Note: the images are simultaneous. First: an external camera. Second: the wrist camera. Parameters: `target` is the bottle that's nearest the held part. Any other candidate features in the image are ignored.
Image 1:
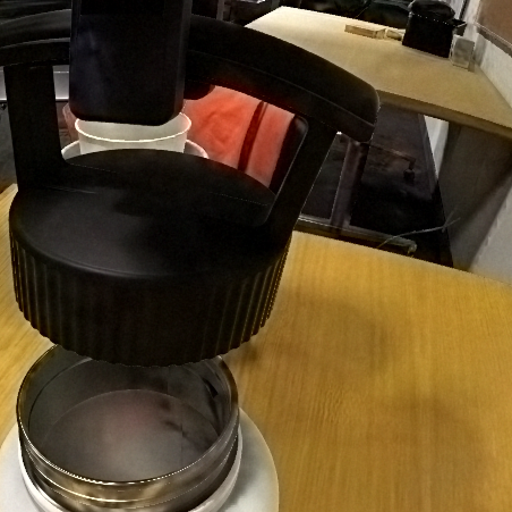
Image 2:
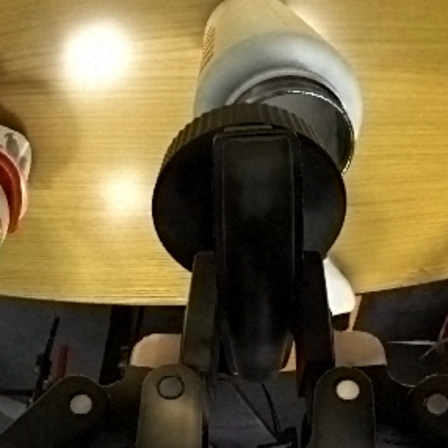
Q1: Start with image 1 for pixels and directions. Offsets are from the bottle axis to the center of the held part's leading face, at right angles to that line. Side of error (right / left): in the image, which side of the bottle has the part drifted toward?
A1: Right
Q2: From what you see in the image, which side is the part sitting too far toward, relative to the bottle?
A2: The right
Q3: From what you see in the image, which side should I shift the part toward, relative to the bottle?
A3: The left
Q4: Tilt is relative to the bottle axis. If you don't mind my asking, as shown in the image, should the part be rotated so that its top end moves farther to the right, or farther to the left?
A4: Its top end should move 4° farther to the left.
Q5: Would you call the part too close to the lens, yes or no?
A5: No
